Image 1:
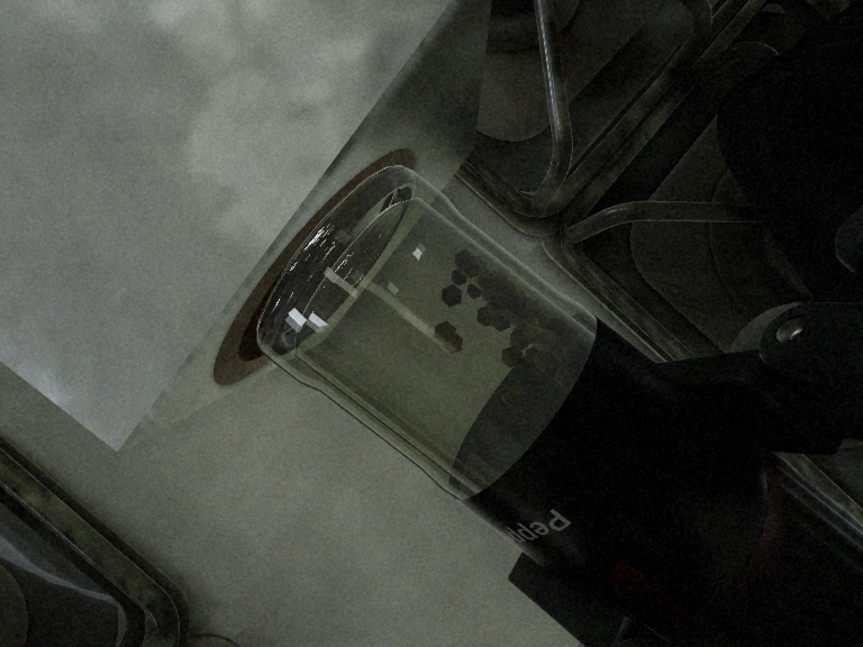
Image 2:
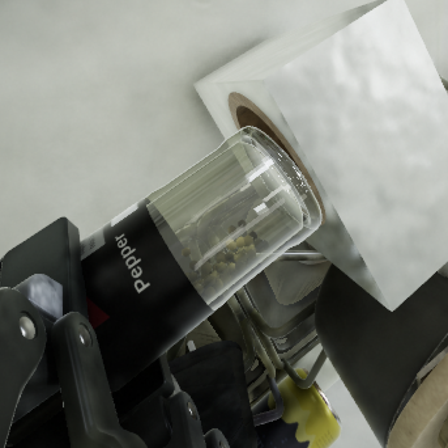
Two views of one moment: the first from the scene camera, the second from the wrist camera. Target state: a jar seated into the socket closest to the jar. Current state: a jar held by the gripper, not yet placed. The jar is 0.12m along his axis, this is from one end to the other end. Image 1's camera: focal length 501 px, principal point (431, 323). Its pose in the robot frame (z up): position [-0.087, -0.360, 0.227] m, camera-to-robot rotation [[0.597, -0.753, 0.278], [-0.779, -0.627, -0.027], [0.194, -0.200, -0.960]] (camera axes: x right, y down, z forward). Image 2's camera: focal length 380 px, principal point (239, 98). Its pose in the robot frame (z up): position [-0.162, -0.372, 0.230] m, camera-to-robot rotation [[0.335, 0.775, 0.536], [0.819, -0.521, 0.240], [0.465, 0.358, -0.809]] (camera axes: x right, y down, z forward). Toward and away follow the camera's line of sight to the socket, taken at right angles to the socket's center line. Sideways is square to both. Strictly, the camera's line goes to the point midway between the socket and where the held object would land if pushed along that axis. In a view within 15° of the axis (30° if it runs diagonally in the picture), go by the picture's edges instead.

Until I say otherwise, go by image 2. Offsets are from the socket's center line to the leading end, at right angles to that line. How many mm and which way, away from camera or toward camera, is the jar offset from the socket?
5.1 mm toward the camera.

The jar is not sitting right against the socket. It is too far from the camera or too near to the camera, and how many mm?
Too near to the camera, by 5.1 mm.

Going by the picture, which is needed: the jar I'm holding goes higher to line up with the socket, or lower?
higher
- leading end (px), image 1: (328, 254)
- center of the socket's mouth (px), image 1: (324, 270)
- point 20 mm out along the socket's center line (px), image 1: (401, 332)
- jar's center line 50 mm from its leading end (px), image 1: (539, 417)
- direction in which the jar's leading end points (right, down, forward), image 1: [-0.79, -0.61, -0.02]
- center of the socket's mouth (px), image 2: (271, 158)
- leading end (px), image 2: (284, 171)
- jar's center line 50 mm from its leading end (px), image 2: (165, 261)
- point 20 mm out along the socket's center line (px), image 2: (227, 188)
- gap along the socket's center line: 0.0004 m
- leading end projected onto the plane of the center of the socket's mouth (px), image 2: (285, 171)
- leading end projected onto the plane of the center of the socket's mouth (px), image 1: (327, 253)

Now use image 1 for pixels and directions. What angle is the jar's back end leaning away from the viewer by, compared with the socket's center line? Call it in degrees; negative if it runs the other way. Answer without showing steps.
0
